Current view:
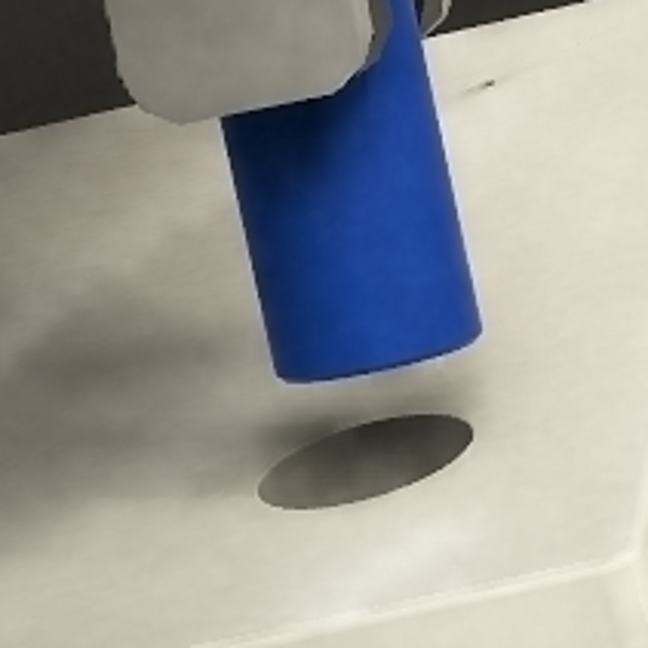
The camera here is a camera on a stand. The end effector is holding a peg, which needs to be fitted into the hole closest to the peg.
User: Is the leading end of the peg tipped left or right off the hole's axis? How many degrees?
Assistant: left, 4°
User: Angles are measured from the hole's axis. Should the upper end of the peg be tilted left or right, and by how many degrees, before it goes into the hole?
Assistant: Left, 4 degrees
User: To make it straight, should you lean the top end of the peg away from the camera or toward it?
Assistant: toward
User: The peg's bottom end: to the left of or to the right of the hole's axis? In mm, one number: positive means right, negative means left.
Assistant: 3
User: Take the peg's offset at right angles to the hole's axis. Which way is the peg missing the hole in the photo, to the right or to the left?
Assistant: It's missing it to the right.
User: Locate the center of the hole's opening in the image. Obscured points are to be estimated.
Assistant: (364, 459)
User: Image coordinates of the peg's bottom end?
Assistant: (380, 358)
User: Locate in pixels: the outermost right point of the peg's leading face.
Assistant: (484, 336)
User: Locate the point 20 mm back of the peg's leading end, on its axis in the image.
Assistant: (325, 101)
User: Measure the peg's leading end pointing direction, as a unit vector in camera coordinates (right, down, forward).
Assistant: [0.20, 0.98, 0.09]
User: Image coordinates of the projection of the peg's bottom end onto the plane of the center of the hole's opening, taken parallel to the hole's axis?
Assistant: (407, 449)
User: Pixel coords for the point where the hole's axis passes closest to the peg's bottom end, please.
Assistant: (338, 369)
